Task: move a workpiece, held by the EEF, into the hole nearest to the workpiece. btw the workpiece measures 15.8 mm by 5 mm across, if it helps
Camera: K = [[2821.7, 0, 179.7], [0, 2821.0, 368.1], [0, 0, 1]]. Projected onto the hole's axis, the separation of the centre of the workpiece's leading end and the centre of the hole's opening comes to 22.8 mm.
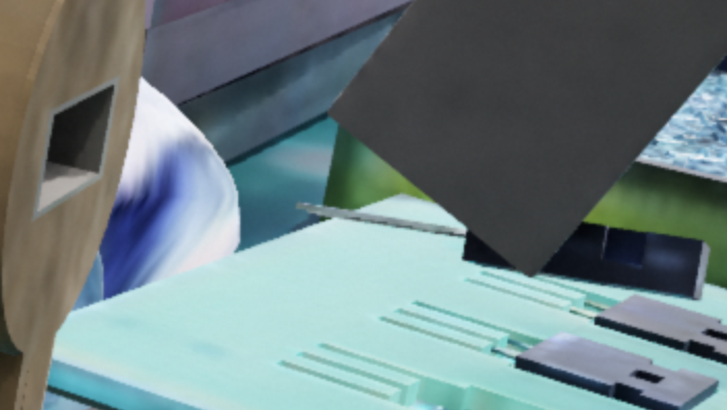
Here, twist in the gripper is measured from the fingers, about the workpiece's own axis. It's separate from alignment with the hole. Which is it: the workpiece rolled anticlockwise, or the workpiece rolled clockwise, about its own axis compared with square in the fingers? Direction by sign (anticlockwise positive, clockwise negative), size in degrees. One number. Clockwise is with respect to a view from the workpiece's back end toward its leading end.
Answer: -16.4

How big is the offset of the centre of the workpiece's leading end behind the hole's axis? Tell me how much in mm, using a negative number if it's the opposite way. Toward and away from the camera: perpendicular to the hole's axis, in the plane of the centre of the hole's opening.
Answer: -0.1

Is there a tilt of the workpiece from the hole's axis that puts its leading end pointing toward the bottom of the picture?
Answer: Yes

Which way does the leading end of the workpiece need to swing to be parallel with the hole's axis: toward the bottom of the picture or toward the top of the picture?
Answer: Up

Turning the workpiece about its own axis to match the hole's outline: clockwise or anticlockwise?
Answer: Anticlockwise
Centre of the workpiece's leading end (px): [307, 208]
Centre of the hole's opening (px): [77, 145]
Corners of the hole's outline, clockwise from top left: [54, 115], [114, 83], [99, 173], [37, 211]
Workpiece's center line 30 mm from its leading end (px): [630, 259]
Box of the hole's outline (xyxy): [37, 83, 114, 211]
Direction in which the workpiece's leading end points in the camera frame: [-0.96, -0.16, 0.22]
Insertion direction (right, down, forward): [-0.95, -0.24, 0.20]
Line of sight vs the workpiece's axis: 79.5 deg
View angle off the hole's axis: 75.5 deg
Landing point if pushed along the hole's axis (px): [75, 153]
